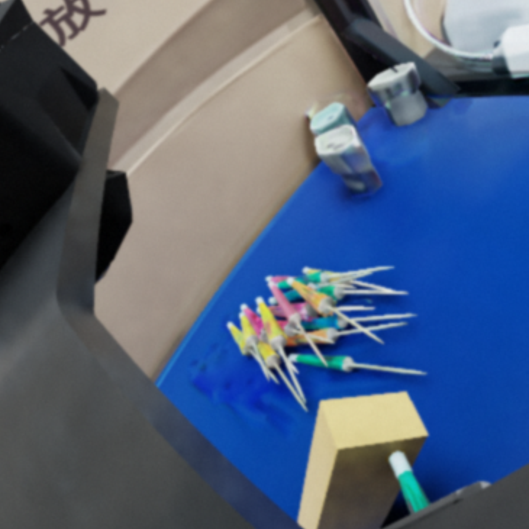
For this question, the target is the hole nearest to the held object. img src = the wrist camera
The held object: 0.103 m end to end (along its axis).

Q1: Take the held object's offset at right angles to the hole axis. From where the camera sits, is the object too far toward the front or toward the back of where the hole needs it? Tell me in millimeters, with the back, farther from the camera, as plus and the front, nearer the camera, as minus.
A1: -5 mm

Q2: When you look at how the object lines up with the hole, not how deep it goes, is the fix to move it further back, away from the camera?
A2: Yes
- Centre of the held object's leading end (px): (395, 454)
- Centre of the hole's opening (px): (395, 456)
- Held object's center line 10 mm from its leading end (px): (407, 479)
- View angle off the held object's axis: 64°
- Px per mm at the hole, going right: 3.0
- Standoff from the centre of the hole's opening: 2 mm
